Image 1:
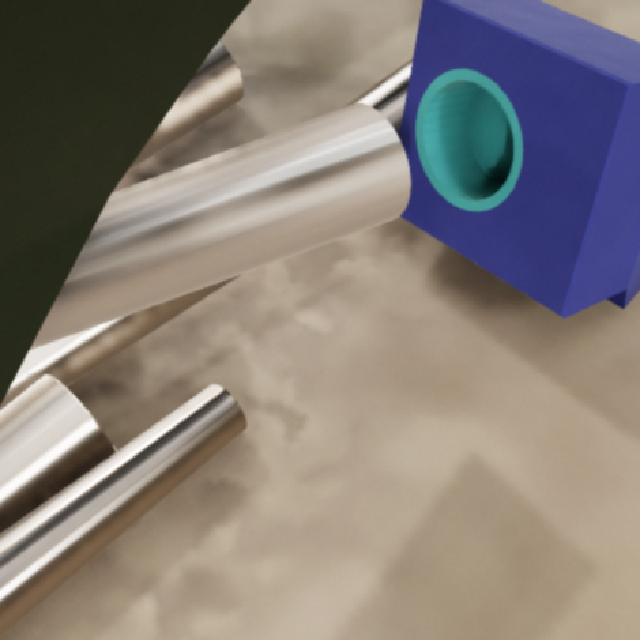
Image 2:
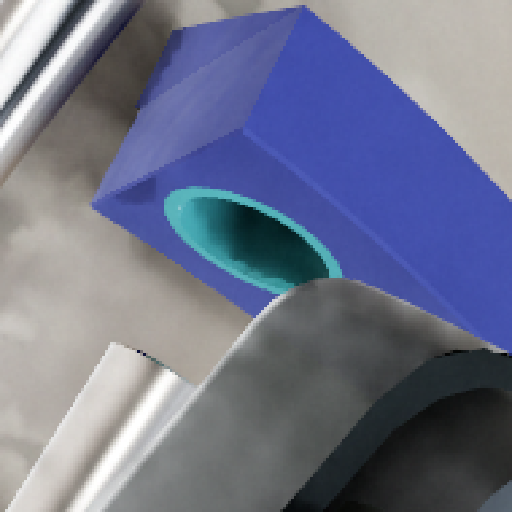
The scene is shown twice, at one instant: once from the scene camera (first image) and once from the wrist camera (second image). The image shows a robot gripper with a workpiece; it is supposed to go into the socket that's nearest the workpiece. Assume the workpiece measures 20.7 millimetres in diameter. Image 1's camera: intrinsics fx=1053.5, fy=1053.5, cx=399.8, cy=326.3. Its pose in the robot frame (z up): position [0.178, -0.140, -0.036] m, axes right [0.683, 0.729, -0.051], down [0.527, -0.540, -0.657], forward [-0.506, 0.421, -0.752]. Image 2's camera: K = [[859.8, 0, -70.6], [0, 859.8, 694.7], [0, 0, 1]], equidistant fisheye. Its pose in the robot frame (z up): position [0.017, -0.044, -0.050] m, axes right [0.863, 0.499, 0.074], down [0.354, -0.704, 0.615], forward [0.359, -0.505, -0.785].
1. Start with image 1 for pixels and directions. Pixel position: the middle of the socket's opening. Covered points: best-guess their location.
[466, 141]
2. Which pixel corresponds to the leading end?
[373, 162]
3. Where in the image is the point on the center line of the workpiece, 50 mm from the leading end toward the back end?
[107, 259]
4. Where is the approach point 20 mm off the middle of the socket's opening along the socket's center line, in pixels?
[390, 161]
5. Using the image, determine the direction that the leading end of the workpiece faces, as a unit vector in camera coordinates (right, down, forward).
[0.77, -0.37, 0.52]
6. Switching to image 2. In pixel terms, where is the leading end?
[179, 387]
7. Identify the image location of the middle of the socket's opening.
[253, 246]
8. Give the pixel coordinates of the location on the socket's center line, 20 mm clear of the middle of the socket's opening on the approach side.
[193, 367]
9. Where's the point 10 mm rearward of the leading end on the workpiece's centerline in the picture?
[137, 448]
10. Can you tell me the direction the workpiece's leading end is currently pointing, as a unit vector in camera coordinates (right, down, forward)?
[0.53, -0.78, -0.32]
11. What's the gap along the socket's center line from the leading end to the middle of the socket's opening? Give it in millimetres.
23.5 mm
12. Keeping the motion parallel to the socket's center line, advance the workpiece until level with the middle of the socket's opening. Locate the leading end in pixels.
[250, 243]
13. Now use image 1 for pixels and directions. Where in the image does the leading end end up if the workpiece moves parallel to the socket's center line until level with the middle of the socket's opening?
[464, 138]
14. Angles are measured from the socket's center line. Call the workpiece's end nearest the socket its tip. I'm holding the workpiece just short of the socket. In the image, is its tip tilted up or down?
Up
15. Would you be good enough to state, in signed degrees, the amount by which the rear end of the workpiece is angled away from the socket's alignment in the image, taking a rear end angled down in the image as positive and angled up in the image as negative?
+5°
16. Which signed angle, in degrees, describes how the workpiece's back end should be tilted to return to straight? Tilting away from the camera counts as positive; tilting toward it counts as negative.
-8°
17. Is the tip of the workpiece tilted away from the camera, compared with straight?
No
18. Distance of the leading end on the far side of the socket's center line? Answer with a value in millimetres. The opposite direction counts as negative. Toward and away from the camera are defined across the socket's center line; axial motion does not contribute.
0.5
